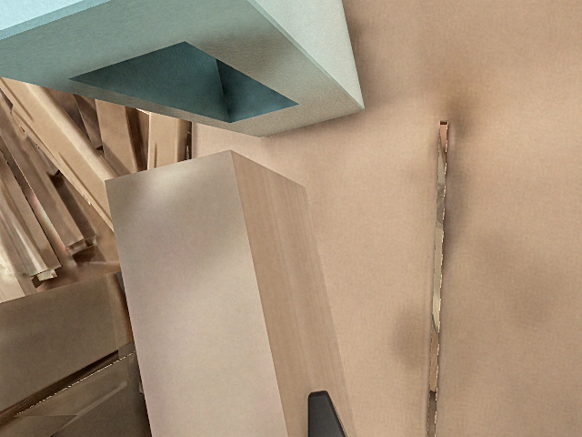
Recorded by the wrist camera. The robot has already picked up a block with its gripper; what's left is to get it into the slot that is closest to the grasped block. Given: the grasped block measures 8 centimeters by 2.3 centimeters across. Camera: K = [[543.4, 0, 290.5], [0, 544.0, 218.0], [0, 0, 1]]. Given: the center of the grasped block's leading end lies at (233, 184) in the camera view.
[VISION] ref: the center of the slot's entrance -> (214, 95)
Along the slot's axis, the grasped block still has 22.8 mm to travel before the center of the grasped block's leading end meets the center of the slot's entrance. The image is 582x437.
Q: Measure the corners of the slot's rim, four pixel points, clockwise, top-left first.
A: (67, 78), (184, 41), (299, 104), (229, 123)
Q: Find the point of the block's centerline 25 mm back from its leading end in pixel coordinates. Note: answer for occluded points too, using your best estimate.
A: (254, 287)
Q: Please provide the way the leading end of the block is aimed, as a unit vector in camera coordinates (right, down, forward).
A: [-0.20, -0.98, 0.06]
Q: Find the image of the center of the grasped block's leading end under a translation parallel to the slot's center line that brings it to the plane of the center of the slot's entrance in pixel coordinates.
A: (213, 91)
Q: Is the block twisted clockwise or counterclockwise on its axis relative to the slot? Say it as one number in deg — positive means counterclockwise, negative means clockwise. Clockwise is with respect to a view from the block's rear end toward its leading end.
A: -5
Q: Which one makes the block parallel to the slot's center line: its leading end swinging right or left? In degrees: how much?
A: 1 deg left
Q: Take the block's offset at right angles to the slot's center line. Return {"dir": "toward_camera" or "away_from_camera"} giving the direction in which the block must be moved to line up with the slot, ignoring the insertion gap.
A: {"dir": "away_from_camera"}
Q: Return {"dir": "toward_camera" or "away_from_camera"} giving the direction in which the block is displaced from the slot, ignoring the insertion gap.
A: {"dir": "toward_camera"}
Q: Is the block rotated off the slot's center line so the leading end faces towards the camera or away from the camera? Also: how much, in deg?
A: 4 deg away
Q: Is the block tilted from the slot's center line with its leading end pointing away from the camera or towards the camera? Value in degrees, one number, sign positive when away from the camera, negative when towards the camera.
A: +4
